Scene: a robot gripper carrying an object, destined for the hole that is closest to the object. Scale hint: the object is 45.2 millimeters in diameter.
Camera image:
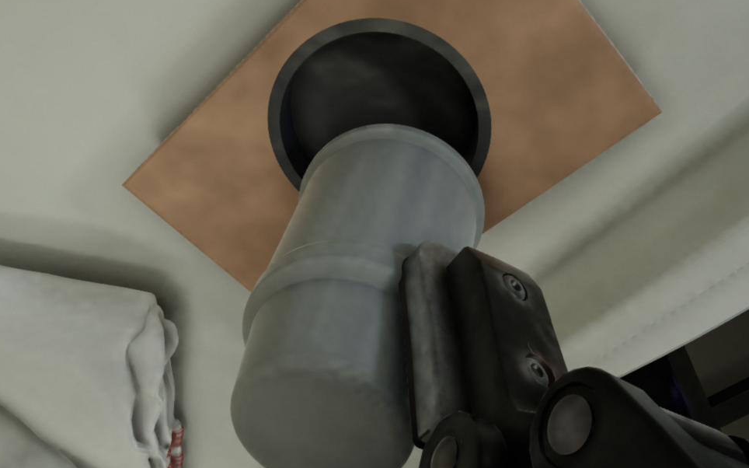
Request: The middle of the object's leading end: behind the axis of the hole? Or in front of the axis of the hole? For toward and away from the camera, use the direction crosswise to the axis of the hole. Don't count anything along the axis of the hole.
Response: Behind
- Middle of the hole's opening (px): (377, 132)
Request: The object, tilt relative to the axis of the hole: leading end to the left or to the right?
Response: Right
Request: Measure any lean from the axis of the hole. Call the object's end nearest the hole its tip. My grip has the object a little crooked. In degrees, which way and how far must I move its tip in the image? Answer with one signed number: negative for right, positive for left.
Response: 4°
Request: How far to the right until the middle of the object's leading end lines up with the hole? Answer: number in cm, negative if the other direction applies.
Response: -0.7
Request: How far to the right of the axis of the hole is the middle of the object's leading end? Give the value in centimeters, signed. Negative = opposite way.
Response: 0.7
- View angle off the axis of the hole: 25°
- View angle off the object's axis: 30°
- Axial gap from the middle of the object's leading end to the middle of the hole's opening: 0.9 cm
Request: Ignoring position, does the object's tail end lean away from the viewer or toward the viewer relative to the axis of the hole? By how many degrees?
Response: Toward, 1°
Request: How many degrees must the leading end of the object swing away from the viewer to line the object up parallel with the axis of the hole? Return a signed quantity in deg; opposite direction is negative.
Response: -1
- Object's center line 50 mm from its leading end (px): (349, 344)
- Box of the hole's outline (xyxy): [279, 32, 477, 216]
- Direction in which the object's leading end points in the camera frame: [0.15, -0.51, 0.85]
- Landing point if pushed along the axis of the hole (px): (394, 191)
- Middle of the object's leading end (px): (391, 209)
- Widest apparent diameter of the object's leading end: 185 px
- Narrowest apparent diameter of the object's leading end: 159 px
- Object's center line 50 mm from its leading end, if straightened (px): (365, 350)
